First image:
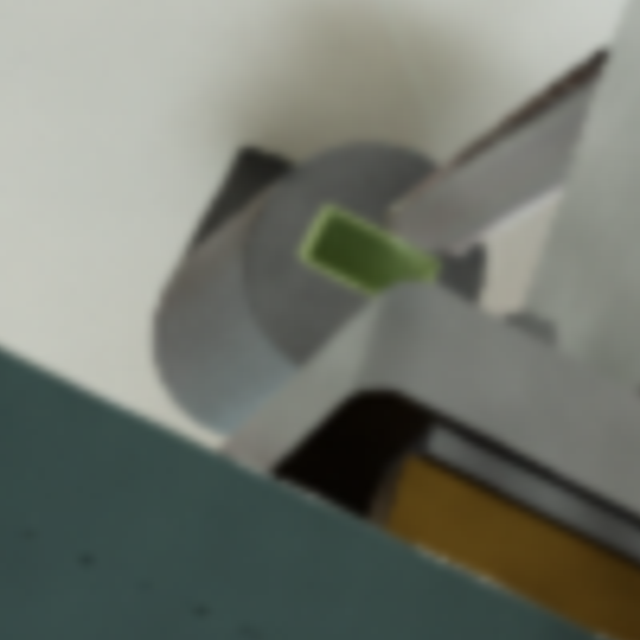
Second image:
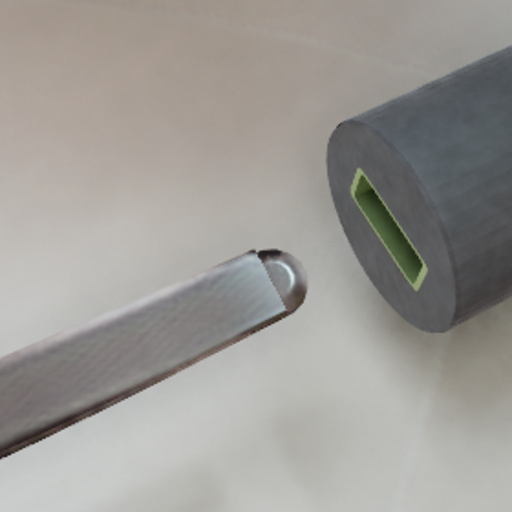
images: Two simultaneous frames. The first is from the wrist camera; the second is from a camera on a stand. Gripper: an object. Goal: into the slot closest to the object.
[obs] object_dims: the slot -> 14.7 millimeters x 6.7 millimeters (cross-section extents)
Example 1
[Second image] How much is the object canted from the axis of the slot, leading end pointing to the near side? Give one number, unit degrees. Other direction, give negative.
8
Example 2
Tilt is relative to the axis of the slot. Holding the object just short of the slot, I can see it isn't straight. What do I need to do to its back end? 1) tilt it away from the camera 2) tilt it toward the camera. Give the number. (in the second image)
2
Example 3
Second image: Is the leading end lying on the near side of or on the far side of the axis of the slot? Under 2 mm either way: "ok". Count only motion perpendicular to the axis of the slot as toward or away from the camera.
ok
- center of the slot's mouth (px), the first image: (371, 260)
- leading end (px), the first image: (405, 242)
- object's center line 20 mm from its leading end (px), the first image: (487, 186)
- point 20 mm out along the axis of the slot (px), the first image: (428, 223)
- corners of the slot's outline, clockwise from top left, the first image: (331, 209), (435, 261), (411, 311), (304, 258)
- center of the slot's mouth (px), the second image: (387, 229)
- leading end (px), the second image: (303, 267)
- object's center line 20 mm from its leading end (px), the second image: (159, 336)
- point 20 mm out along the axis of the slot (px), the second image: (253, 294)
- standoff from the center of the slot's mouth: 13 mm
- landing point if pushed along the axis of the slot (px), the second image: (387, 226)
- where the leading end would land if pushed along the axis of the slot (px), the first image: (370, 264)
